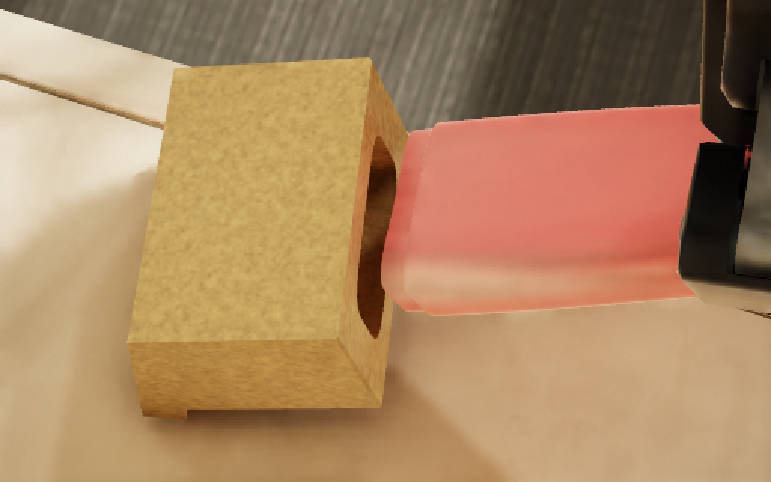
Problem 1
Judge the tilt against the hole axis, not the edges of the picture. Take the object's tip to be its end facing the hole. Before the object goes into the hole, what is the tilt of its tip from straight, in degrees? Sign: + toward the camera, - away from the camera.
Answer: -13°
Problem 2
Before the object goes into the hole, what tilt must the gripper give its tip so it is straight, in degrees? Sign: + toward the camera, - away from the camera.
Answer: +13°
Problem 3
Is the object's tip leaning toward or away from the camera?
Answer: It's leaning away from the camera.
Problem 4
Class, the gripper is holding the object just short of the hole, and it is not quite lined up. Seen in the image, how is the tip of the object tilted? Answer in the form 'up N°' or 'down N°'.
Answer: down 2°
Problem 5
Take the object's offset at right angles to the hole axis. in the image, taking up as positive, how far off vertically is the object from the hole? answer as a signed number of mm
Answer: +3.5 mm
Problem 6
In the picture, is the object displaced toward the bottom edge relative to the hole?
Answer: No
